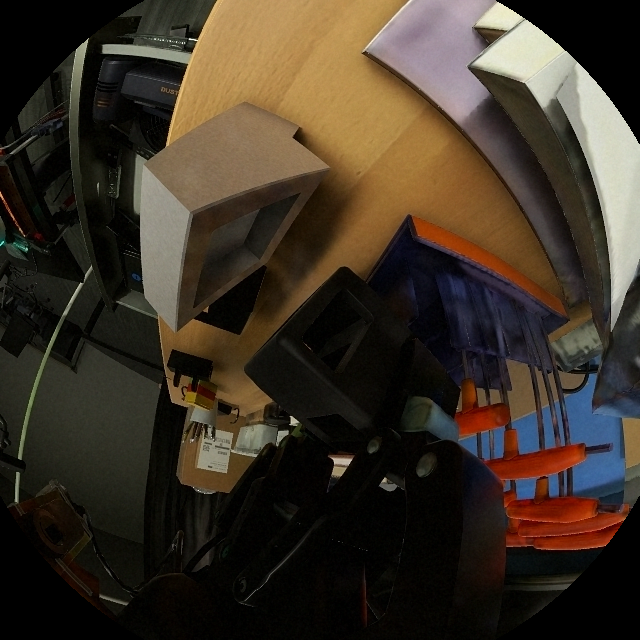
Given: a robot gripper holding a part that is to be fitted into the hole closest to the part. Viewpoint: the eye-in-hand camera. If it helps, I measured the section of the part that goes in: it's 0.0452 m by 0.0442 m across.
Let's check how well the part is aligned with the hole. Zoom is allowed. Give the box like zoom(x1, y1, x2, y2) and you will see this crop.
zoom(140, 160, 460, 480)
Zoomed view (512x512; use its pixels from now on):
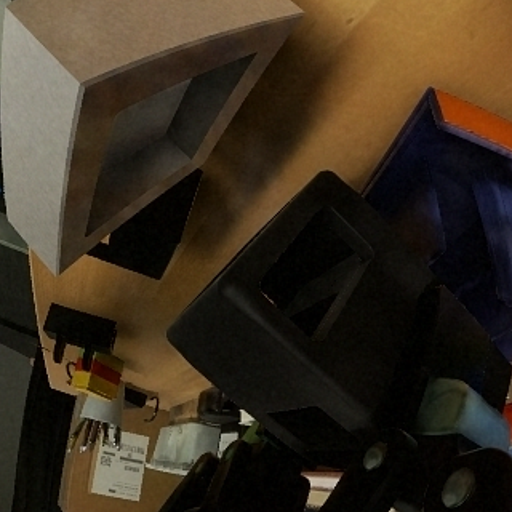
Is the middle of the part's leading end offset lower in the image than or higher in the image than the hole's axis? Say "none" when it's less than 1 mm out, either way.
Lower
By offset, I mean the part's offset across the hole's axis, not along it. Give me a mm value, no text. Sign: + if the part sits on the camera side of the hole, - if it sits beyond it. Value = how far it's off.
-3
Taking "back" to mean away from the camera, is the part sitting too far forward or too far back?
too far back
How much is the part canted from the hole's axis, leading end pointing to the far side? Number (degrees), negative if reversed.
-1
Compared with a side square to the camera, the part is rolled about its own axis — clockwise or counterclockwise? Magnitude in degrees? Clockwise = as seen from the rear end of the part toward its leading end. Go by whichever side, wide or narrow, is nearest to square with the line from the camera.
Clockwise, 34 deg
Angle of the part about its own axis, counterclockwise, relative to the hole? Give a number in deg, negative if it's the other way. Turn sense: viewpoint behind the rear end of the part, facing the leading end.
2
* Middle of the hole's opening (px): (165, 144)
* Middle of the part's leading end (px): (238, 253)
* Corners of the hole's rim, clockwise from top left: (115, 113), (258, 51), (191, 160), (84, 239)
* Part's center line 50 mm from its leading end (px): (373, 381)
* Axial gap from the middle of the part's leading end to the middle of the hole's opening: 32 mm
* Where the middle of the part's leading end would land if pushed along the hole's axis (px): (148, 165)
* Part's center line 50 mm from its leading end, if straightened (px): (374, 382)
